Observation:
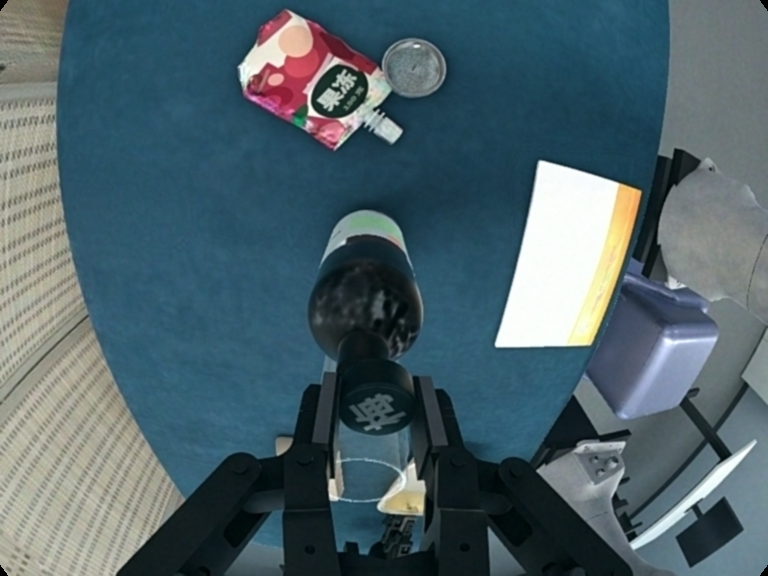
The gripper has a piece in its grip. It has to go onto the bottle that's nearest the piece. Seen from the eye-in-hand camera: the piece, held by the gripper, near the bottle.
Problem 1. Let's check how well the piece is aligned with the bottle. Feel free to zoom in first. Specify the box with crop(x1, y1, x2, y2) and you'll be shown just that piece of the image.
crop(310, 300, 450, 440)
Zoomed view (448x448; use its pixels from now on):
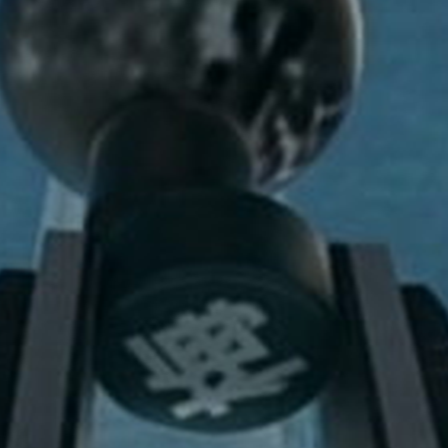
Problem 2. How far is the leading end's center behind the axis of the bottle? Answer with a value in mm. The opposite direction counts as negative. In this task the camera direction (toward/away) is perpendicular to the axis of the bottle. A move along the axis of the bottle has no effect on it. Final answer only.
-1.8
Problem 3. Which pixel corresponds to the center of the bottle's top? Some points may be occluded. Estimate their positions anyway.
(171, 243)
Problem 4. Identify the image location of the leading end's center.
(212, 277)
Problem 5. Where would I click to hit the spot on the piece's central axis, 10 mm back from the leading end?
(214, 332)
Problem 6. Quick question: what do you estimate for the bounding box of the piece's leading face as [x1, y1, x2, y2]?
[95, 186, 329, 356]
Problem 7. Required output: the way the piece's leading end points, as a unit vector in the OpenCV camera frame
[-0.04, -0.43, 0.90]
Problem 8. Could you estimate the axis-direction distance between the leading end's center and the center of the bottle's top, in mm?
8.6
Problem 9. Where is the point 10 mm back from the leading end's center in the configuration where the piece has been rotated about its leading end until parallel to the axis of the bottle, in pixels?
(214, 334)
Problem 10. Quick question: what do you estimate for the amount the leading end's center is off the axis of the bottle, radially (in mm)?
5.6
